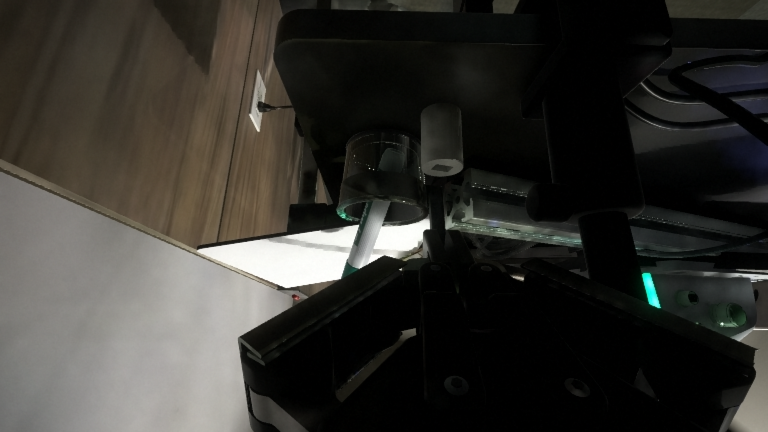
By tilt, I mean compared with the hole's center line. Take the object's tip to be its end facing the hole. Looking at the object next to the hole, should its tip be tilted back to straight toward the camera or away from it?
Its tip should be tilted back toward the camera.
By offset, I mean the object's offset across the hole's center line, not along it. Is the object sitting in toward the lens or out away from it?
in
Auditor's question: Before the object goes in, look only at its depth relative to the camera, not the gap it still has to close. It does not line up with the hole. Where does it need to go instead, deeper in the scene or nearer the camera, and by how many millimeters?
Deeper in the scene, 3.9 mm
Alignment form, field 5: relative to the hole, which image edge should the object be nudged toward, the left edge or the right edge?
Right edge
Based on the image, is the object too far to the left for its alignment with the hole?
Yes
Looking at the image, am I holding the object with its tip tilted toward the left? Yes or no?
Yes
